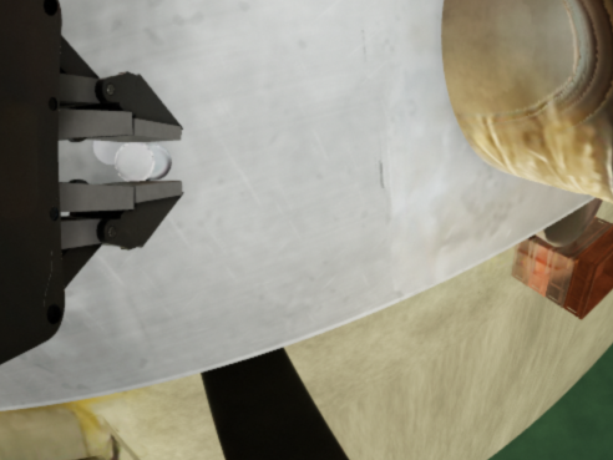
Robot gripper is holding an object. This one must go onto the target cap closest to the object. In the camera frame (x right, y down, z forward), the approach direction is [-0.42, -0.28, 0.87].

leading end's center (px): (135, 161)
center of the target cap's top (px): (153, 162)
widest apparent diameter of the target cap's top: 37 px
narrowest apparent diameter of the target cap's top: 36 px
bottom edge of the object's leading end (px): (137, 182)

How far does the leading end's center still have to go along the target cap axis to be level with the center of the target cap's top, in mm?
Hard to tell when looking along the axis: about 10 to 31 mm. A look from the side would settle it.
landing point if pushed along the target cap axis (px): (137, 153)

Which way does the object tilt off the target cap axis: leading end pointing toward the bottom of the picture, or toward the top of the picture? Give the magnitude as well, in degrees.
Can't tell exactly from this view: probably between 0.0° and 31.0° down. A closer look or another angle would help.

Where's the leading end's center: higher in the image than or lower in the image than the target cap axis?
higher

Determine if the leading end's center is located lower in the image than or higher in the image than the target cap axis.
higher

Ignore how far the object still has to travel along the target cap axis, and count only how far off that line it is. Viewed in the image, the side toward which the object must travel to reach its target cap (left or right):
Right

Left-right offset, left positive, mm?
8 mm

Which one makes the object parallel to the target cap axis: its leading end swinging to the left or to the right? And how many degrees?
Unclear from this view: somewhere between 7.0° left and 24.0° right. I'd look again from closer, or from another side.
